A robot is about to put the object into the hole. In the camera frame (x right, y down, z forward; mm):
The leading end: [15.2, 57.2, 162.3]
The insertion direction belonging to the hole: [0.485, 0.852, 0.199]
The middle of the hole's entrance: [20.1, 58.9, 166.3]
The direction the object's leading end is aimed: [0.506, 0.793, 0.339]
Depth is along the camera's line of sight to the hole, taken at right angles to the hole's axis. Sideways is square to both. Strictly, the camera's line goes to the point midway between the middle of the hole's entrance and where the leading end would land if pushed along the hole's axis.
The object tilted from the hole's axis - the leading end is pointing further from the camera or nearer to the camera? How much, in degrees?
further, 8.1 degrees
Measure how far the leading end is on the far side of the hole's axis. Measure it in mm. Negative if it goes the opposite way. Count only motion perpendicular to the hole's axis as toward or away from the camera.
-2.8
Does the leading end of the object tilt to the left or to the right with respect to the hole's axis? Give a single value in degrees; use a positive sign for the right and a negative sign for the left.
3.5
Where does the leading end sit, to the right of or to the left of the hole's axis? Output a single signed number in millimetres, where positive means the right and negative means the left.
-3.7
